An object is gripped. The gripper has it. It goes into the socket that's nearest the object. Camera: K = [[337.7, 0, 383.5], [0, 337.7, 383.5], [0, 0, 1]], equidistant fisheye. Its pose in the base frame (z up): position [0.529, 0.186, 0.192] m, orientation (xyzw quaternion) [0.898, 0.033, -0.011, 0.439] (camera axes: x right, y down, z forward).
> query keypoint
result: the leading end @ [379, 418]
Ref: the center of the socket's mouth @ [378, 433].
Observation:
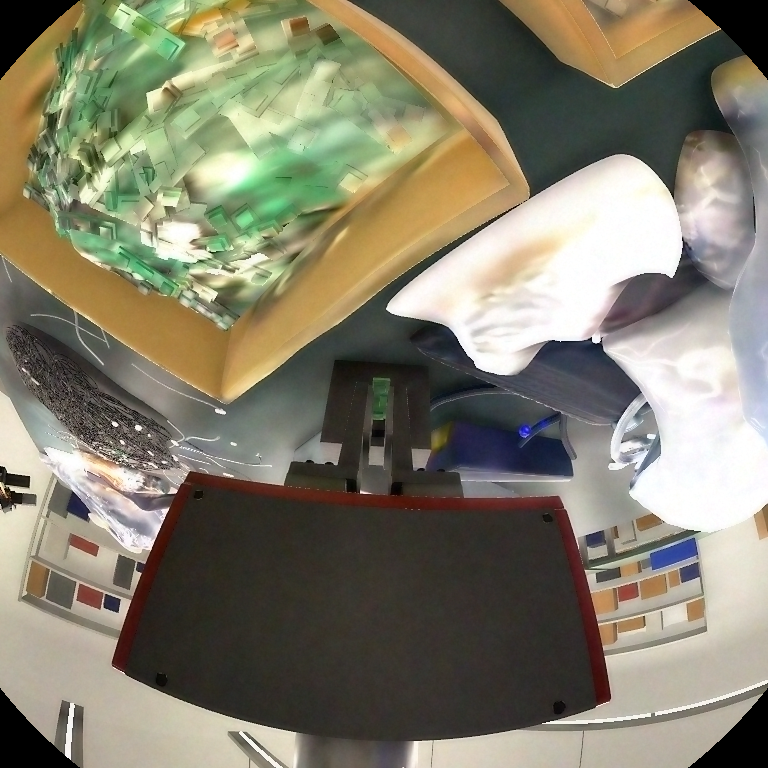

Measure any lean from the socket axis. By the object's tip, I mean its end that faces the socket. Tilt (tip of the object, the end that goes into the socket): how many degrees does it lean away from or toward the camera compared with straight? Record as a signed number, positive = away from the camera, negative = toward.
3°
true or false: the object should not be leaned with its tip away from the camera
true
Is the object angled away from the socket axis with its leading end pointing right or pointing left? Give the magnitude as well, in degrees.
0 degrees
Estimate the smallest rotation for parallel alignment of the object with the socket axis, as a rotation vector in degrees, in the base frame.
[-3, 0, 0]
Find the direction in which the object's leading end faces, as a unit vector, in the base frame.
[0.01, -1.00, -0.06]
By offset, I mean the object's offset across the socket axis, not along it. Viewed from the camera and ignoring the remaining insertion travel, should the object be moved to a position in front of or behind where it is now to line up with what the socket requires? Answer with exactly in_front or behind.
in_front
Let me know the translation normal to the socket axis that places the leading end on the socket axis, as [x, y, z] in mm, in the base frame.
[0.1, 0.0, 1.7]
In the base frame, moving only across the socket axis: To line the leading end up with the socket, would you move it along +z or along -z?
+z
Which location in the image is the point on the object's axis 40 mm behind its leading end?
[381, 380]
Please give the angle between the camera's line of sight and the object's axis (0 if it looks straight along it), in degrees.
29 degrees
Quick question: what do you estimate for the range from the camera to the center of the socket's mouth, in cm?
21.6 cm
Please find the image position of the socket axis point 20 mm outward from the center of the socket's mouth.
[379, 416]
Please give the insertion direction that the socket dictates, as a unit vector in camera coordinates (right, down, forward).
[-0.05, 0.61, 0.79]
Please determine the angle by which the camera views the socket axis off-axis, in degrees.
29 degrees
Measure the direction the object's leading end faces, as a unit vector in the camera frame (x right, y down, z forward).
[-0.04, 0.57, 0.82]
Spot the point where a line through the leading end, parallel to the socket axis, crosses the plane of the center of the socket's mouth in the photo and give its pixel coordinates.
[378, 431]
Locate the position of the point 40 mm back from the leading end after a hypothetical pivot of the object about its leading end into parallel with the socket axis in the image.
[382, 376]
